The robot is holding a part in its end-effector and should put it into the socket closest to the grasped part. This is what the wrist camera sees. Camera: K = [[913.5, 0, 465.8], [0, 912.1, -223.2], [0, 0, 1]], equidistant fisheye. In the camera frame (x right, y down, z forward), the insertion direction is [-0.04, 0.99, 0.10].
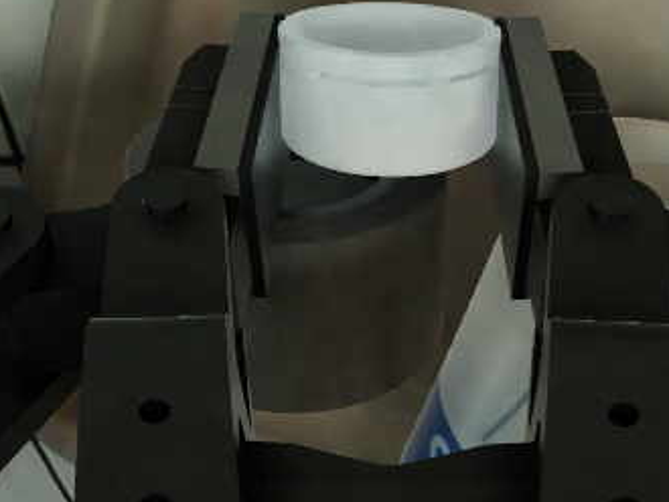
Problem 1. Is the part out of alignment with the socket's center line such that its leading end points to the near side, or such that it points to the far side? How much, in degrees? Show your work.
If it were straight, the part would be seen about 62° from end-on
It's seen about 69° from end-on
Its tail end leans 69 - 62 = 7° to the far side, so its leading end points to the near side
Answer: 7° to the near side
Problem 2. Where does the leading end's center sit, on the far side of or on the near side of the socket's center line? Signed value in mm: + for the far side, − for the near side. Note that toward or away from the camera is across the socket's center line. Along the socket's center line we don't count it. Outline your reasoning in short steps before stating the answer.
Leading end at x=388, y=138, socket at x=285, y=154
Gap along the axis ≈ 7.4 mm
Pushed straight in, it lands at x=388, y=181
Its miss has a component of 27.5 px to the near side
Scale that way ≈ 3.32 px/mm
Offset = 27.5 / 3.32 = 8.3 mm
Answer: -8.3
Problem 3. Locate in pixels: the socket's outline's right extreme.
x=389, y=154
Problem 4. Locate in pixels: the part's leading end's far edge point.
x=382, y=103
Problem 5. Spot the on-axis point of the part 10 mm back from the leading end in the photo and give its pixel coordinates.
x=389, y=72
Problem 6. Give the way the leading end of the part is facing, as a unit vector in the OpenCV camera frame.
[-0.03, 1.00, -0.03]
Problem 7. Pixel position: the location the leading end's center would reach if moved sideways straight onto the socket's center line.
x=284, y=111
